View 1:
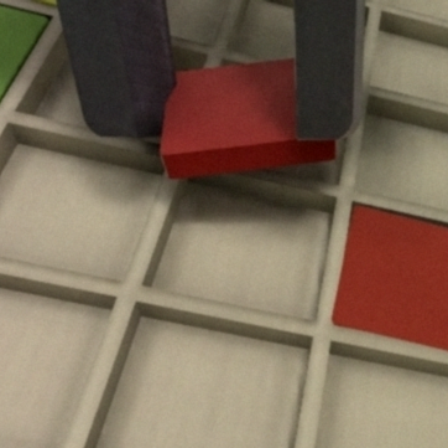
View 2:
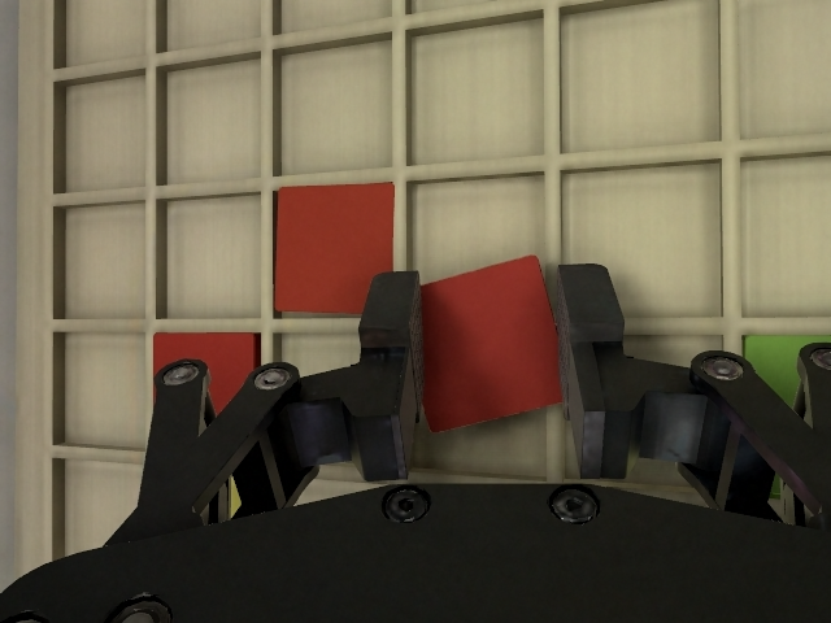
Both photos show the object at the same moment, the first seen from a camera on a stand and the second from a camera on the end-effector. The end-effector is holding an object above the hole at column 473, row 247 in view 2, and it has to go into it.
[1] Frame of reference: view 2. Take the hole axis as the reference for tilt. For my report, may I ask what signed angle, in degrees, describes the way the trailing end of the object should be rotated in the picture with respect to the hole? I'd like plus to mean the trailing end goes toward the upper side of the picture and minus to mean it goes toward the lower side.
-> +7.5°
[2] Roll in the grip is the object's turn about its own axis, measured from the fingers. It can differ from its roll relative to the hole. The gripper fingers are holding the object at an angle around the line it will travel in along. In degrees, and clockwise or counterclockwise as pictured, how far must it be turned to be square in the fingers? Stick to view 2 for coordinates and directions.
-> 13.1 degrees, clockwise
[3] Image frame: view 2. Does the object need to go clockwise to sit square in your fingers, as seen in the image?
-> Yes
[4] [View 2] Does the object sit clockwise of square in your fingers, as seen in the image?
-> No
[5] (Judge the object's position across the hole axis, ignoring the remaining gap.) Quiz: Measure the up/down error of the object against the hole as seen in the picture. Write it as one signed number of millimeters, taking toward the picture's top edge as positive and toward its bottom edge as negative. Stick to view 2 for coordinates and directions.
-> -17.7 mm
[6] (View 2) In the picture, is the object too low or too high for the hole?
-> It's too low in the picture.
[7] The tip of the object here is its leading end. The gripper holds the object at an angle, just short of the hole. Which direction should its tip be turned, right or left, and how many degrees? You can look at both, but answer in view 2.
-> Right, 12.2 degrees
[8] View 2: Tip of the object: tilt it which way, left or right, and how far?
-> 12.2° to the right
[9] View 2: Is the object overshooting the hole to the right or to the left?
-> right
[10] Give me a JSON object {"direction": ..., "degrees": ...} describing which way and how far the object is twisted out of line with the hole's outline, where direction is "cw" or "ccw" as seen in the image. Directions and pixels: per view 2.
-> {"direction": "ccw", "degrees": 13.9}
